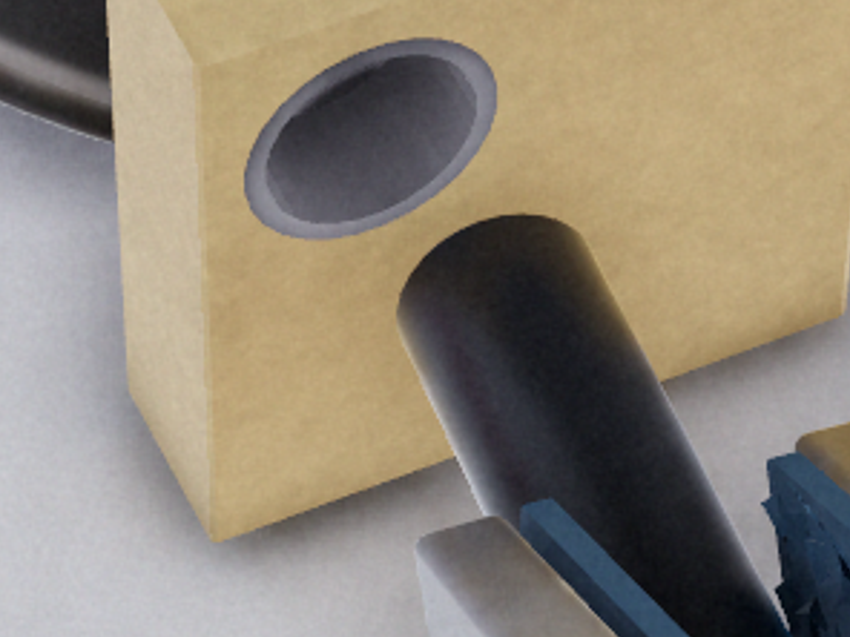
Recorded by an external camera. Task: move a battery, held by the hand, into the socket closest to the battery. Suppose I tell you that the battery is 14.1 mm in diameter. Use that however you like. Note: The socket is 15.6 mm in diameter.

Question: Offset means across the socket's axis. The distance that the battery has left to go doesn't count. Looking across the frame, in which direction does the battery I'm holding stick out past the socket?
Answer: To the right.
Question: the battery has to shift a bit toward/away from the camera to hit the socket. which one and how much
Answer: toward, 7.5 mm
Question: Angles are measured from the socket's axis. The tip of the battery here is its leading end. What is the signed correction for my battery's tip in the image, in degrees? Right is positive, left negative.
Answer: -4°
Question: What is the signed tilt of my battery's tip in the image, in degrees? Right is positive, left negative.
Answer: 4°
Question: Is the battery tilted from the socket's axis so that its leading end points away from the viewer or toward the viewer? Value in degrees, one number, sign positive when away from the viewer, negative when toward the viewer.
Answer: 8
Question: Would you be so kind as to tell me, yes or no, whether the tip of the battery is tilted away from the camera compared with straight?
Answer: Yes
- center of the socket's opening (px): (371,140)
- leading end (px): (486,274)
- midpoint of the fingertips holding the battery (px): (673,617)
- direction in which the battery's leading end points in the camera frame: [-0.35, -0.65, 0.67]
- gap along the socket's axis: 9.1 mm
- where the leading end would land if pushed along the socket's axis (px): (429,181)
